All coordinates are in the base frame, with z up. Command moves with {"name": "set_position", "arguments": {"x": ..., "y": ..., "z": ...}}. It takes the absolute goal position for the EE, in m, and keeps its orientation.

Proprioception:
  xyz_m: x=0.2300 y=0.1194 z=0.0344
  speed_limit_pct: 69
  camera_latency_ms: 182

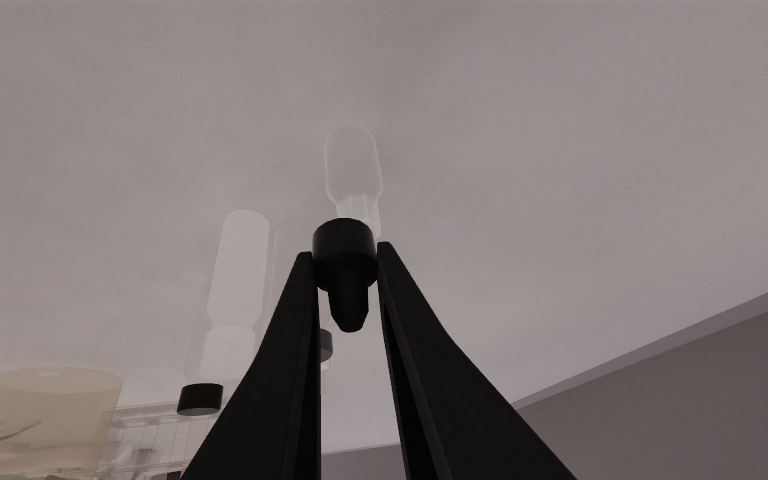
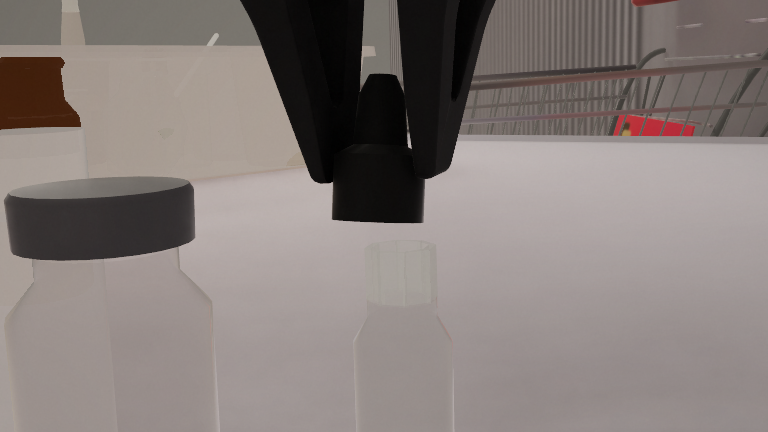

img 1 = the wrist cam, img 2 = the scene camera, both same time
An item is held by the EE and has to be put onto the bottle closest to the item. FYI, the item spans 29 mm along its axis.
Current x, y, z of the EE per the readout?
x=0.2300 y=0.1194 z=0.0344
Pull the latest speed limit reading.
69%
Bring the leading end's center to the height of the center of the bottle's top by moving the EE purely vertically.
{"name": "set_position", "arguments": {"x": 0.2300, "y": 0.1194, "z": 0.0301}}
